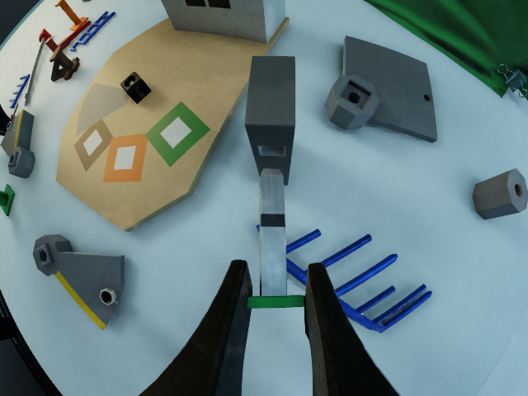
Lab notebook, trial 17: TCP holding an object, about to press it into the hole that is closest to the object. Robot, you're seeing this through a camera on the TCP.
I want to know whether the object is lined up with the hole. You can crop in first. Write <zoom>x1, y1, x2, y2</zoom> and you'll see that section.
<zoom>230, 140, 360, 270</zoom>
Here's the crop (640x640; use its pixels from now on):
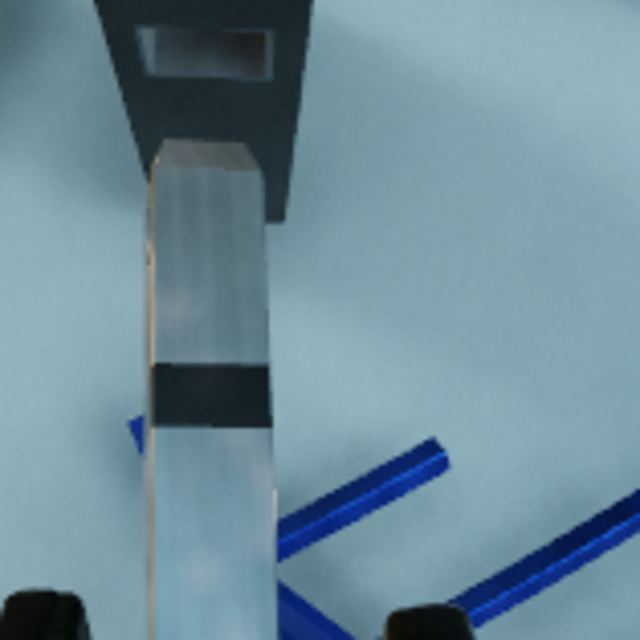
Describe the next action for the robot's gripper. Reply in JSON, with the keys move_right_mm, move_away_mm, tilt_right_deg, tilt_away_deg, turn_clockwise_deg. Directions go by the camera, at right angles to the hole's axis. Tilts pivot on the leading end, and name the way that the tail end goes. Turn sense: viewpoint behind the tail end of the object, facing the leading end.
{"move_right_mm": 0.0, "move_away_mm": -2.5, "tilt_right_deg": -4, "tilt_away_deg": 11, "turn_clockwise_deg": -8}
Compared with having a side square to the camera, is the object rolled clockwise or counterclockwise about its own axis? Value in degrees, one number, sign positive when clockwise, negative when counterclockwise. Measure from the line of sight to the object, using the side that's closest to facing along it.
6
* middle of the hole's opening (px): x=206, y=54
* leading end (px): x=200, y=158
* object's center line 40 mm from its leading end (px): x=207, y=547
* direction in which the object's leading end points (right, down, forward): [-0.01, -0.93, 0.37]
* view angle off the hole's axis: 68°
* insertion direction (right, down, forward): [0.06, -0.98, 0.19]
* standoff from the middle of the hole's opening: 10.6 mm
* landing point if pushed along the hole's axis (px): x=205, y=63
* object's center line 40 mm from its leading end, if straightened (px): x=179, y=551
